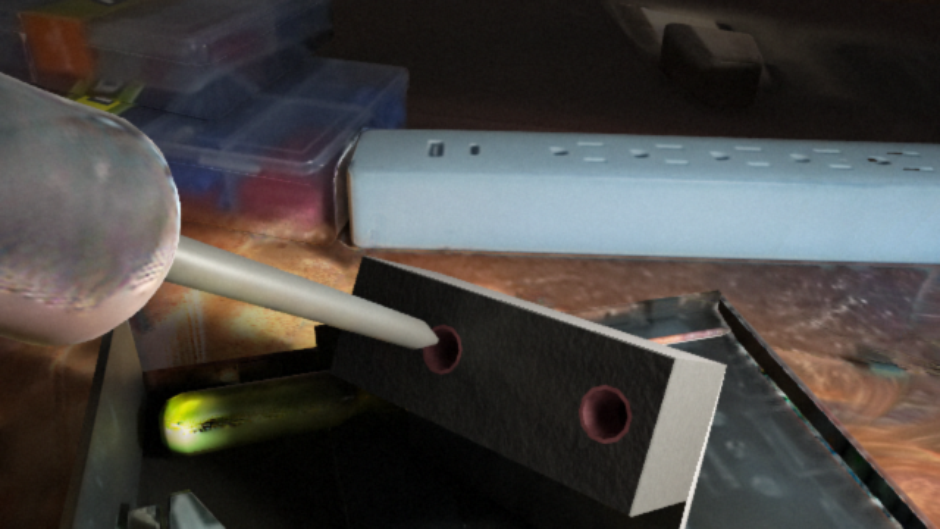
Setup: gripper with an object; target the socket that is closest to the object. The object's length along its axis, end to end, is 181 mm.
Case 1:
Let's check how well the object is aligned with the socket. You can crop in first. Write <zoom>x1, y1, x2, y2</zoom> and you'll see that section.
<zoom>260, 240, 490, 470</zoom>
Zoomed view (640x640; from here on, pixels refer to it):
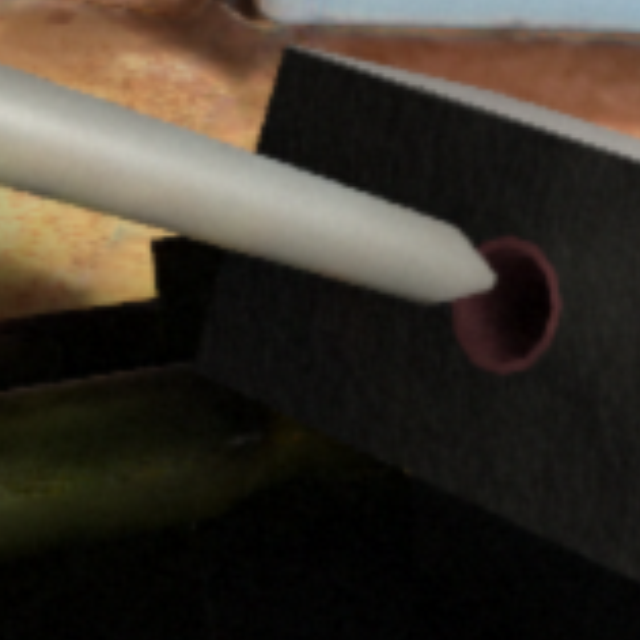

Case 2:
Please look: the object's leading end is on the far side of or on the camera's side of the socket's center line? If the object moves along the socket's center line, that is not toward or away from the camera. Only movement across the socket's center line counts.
Camera's side

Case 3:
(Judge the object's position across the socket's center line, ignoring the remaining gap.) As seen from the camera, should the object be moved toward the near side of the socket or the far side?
far

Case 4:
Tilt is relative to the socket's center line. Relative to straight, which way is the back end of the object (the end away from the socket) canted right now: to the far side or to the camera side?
Camera side

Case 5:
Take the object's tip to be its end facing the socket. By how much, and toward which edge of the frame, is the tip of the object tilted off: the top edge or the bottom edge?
5° toward the bottom edge

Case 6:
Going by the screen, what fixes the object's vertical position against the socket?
Bring it lower

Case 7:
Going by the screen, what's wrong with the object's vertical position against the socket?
It's high

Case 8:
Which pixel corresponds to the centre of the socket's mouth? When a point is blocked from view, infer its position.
(505, 304)

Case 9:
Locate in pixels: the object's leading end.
(484, 279)

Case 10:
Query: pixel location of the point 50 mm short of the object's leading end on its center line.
(41, 127)

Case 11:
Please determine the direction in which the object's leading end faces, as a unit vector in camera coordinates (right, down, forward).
[0.38, 0.23, 0.89]

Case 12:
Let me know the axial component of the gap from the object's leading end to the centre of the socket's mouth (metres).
0.0037 m

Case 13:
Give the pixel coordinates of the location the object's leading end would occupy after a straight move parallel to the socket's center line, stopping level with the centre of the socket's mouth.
(516, 283)

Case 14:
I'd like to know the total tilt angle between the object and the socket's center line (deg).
13°

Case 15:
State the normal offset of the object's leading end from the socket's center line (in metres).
0.0018 m
